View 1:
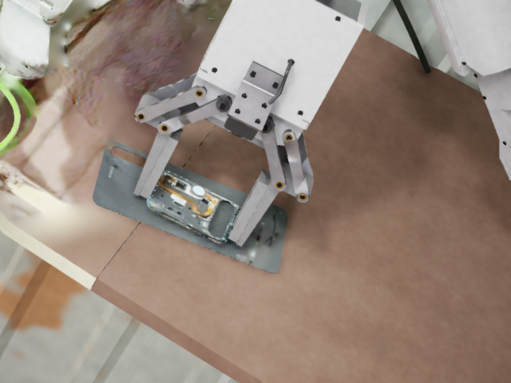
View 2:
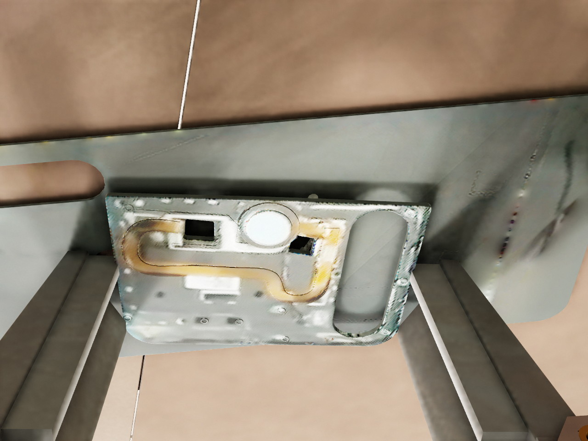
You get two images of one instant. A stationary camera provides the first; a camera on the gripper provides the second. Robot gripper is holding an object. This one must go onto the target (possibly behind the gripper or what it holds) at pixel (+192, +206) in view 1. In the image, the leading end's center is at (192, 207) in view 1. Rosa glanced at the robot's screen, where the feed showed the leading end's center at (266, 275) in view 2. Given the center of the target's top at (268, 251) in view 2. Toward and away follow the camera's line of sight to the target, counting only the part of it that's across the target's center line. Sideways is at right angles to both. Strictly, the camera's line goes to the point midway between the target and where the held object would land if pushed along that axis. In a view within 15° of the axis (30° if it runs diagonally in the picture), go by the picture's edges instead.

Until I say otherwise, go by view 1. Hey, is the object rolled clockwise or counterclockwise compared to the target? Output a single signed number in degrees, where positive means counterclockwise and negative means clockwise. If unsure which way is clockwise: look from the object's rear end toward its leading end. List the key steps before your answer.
Across its leading end, its midline runs from (152, 187) to (232, 226)
Matched to the target, that would run from (151, 191) to (234, 222)
So it's rolled about 8° clockwise
Answer: -8

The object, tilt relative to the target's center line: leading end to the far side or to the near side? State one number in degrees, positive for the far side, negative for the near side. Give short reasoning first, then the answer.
If it were straight, the object would be seen about 46° from end-on
It's seen about 47° from end-on
Its rear end leans 47 - 46 = 1° to the far side, so its leading end points to the near side
Answer: -1

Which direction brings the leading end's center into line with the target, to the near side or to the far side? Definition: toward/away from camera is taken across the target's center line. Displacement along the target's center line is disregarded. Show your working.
View 1: leading end at (192, 207), target at (192, 206)
View 2: leading end at (266, 275), target at (268, 251)
Let g be the gap along the axis, d the offset away from view 1's camera, and s the offset to the right in view 1
s ≈ 0.2 mm
In view 1 it looks -0.4 mm out along the axis: 0.71 g + 0.7 d = -0.4
In view 2 it looks 5.8 mm out along the axis: 0.7 g - 0.71 d + 0.13 s = 5.8
Solving: g = 3.8 mm, d = -4.4 mm
Answer: far side

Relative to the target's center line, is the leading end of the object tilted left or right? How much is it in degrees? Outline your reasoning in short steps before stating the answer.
Leading end at (192, 207)
10 mm back along its center line: (197, 198)
If it were straight, that would be at (197, 199)
The difference has a component of 0.3 px left
At about 1.32 px/mm, that's 0.3 / 1.32 = 0.2 mm
Its rear end leans asin(0.2 / 10) = 1° that way, so its leading end points right
Answer: right, 1 degree
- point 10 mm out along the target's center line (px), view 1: (197, 198)
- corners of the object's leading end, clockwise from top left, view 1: (160, 167), (240, 207), (225, 247), (143, 206)
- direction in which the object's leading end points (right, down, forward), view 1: [-0.39, 0.64, 0.67]
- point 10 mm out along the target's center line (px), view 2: (269, 282)
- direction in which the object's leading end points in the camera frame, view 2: [-0.04, -0.64, 0.77]
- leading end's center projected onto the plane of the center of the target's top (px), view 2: (266, 264)
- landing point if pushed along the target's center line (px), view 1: (190, 210)
